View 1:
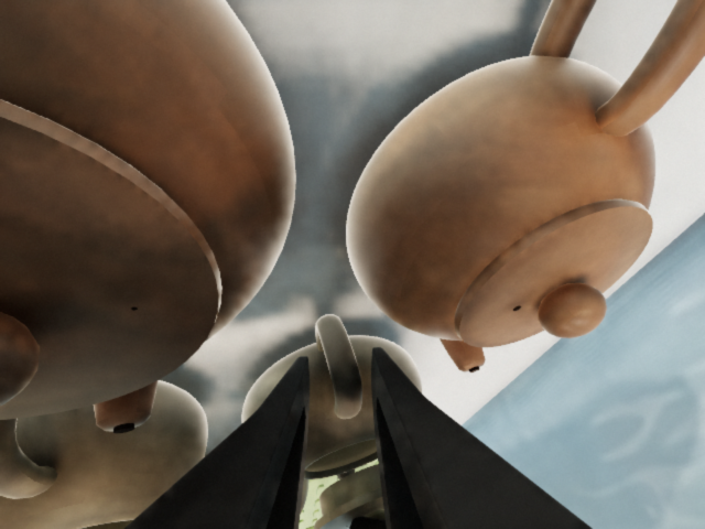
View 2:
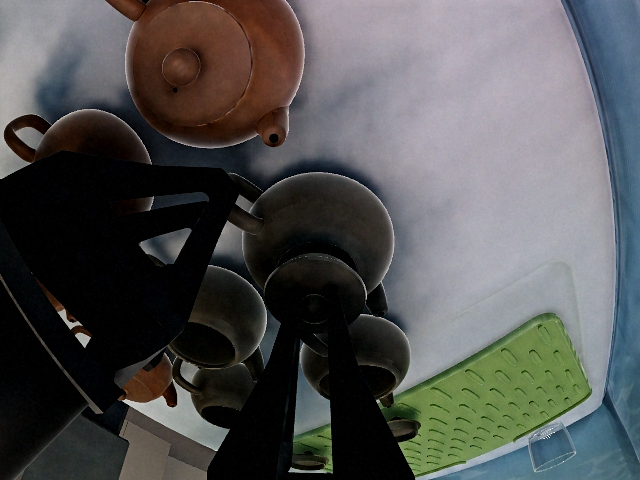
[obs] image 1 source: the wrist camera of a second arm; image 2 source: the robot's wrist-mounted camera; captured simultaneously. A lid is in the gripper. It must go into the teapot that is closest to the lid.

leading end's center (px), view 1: (362, 480)
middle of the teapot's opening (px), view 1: (350, 458)
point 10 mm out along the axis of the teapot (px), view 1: (357, 485)
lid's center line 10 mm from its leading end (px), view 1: (371, 509)
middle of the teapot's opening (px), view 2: (316, 275)
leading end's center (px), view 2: (315, 284)
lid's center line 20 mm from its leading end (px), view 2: (314, 316)
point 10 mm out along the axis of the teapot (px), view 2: (315, 289)
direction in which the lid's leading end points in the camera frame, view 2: [0.03, -0.55, 0.84]
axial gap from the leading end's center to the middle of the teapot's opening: 9.3 mm
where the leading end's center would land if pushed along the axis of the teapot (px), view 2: (316, 271)
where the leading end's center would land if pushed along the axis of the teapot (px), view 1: (355, 455)
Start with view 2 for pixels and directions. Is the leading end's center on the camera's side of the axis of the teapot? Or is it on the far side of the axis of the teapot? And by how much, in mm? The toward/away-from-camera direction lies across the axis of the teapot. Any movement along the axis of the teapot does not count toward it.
camera's side, 2.7 mm
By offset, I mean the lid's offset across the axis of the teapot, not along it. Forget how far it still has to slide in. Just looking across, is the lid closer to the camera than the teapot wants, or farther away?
closer
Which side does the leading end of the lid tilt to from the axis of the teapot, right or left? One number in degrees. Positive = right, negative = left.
+1
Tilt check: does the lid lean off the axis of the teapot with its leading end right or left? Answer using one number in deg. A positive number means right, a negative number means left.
+1
